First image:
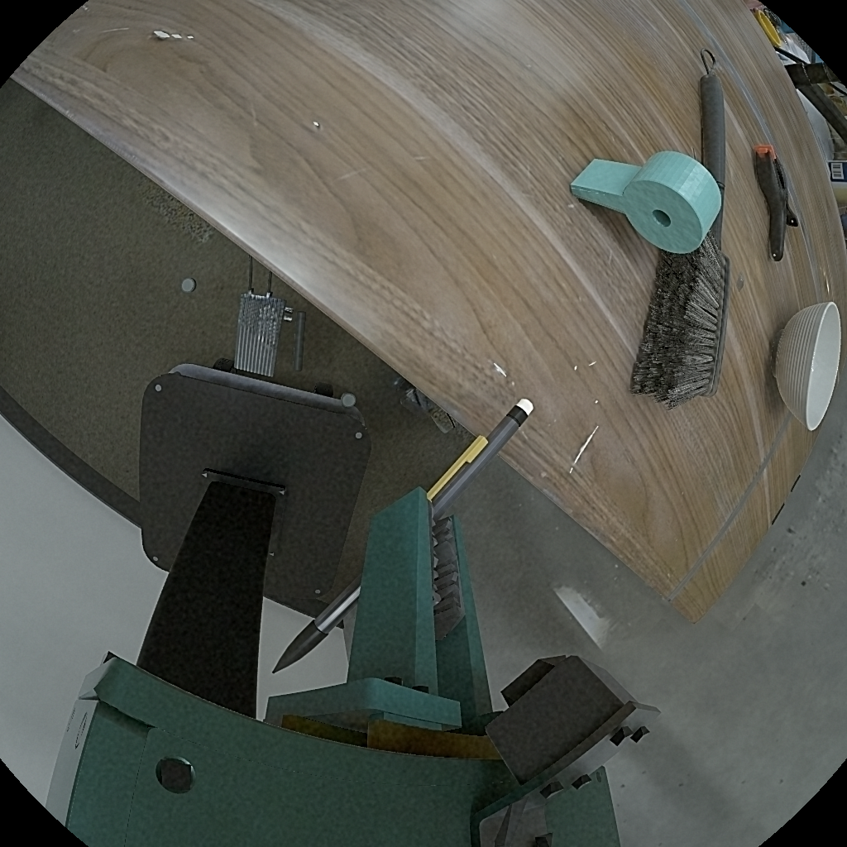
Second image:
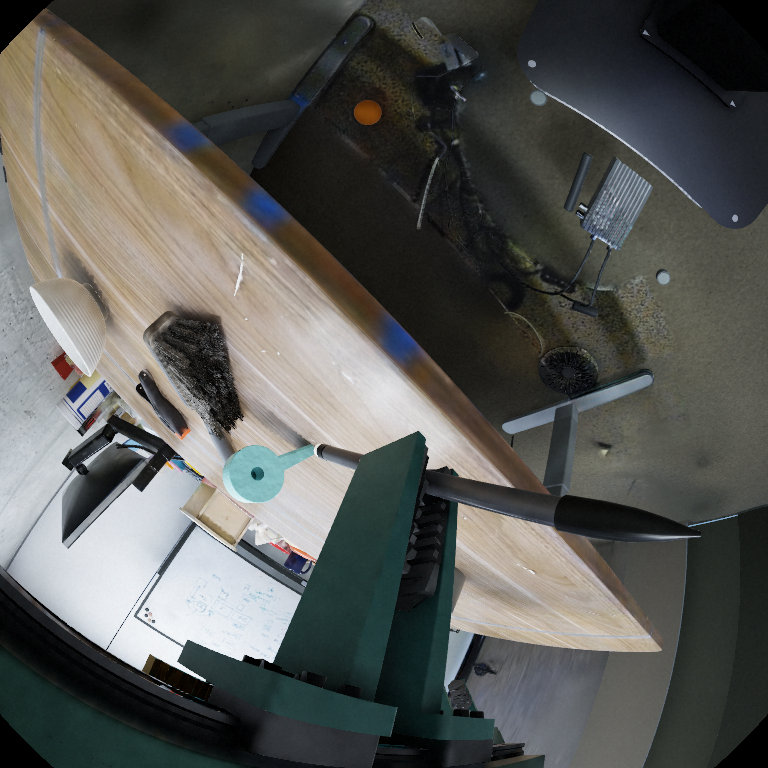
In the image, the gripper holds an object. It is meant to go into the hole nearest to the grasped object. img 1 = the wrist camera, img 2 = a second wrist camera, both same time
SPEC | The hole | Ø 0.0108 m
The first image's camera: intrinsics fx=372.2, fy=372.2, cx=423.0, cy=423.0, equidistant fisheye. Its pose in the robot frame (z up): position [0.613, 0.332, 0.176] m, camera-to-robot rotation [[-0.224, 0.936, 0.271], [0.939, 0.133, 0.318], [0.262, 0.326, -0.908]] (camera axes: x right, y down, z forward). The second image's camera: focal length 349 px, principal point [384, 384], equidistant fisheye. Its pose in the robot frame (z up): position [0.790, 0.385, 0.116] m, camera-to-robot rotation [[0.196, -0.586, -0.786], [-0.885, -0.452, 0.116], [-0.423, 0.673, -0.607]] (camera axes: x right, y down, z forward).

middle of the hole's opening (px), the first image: [661, 218]
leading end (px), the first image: [528, 403]
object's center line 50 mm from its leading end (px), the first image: [446, 496]
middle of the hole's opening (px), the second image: [257, 473]
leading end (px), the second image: [318, 449]
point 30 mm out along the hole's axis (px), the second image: [268, 470]
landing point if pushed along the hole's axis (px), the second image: [254, 471]
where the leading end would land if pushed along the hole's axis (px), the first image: [663, 223]

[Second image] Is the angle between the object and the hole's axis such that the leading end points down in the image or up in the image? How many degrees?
up, 16°

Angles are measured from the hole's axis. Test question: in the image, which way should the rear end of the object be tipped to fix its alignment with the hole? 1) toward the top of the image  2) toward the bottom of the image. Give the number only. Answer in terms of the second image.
1

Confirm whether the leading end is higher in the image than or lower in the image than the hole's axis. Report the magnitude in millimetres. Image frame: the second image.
higher, 2.5 mm

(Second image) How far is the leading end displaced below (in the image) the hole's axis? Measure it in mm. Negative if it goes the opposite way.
-2.5

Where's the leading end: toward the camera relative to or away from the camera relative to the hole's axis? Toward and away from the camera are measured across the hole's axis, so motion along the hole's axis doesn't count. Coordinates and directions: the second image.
toward

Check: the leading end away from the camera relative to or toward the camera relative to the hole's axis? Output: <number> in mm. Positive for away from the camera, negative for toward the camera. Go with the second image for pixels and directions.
-1.5

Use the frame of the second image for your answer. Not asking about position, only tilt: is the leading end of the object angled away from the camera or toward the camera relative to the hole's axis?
away

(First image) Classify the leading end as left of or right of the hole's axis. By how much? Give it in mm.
right, 2.3 mm

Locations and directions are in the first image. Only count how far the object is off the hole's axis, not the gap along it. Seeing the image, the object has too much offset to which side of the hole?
The right
